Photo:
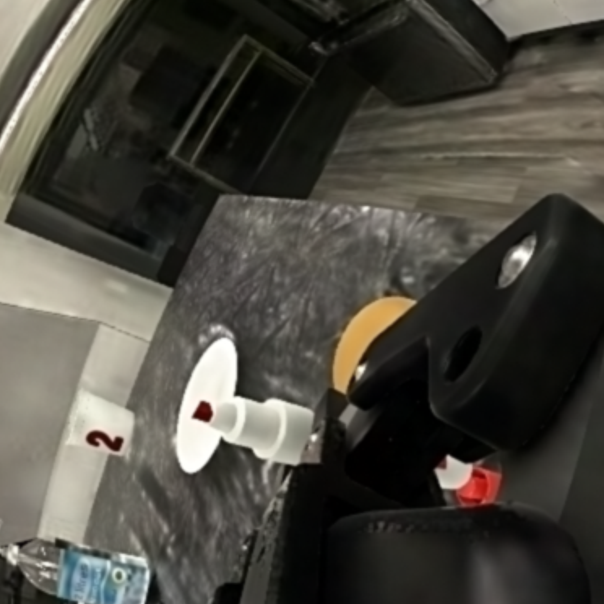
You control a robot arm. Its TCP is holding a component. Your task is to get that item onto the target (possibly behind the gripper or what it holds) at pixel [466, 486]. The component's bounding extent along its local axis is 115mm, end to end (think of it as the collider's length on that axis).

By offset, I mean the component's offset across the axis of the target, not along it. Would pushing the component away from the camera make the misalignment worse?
No

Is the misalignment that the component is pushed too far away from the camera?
No

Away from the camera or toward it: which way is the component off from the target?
toward

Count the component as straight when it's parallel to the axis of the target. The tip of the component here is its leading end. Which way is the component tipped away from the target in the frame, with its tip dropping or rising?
rising

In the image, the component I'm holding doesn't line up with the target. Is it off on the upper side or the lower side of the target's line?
upper

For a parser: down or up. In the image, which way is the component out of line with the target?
up

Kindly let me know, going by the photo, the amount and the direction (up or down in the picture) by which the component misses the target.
Up, 6 mm

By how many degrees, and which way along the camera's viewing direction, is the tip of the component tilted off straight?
6° away from the camera

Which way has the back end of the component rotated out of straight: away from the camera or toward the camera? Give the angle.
Toward the camera, 6°
